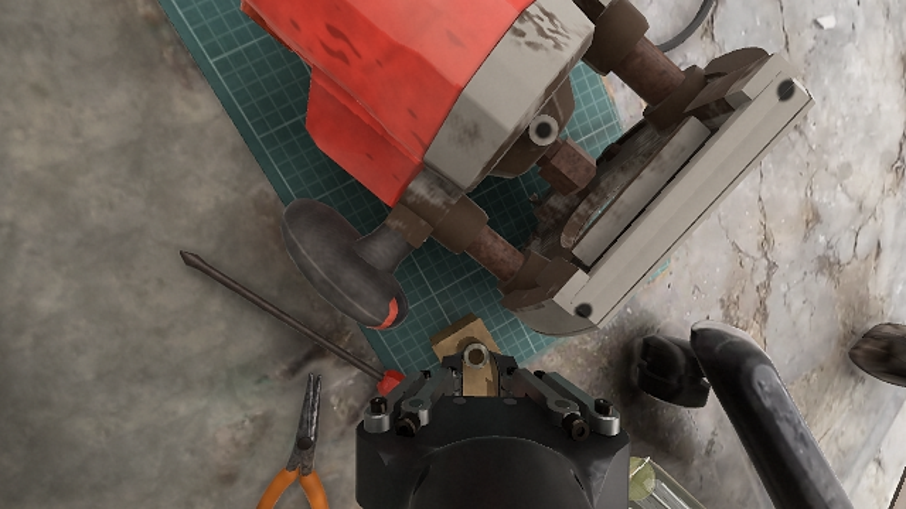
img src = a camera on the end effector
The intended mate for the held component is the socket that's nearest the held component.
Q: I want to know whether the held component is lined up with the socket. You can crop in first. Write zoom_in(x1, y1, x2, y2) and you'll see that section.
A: zoom_in(370, 270, 520, 420)
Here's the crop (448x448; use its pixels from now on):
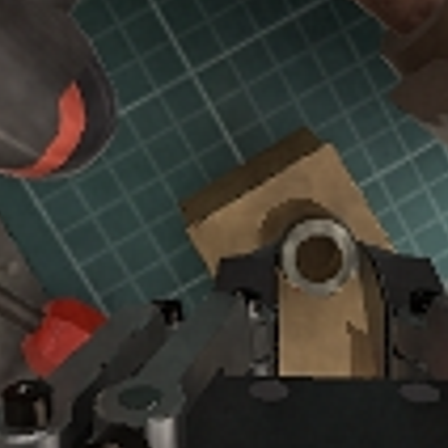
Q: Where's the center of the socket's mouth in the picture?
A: [300, 240]
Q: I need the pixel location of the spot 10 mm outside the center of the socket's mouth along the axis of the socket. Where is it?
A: [303, 243]
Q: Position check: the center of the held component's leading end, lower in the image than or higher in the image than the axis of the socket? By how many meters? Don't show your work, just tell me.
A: lower, 0.001 m
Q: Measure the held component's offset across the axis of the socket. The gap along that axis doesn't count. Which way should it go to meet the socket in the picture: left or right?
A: Left
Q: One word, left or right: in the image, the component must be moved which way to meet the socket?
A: left
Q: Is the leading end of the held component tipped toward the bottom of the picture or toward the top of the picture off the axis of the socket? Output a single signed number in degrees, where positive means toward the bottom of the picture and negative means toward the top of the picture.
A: -6
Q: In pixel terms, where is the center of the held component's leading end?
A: [315, 248]
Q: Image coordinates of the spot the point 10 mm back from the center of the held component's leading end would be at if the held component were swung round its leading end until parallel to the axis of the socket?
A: [320, 251]
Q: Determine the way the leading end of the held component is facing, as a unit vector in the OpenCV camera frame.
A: [0.02, 0.12, 0.99]
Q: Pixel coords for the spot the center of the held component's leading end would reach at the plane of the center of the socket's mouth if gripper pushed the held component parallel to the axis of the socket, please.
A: [313, 246]
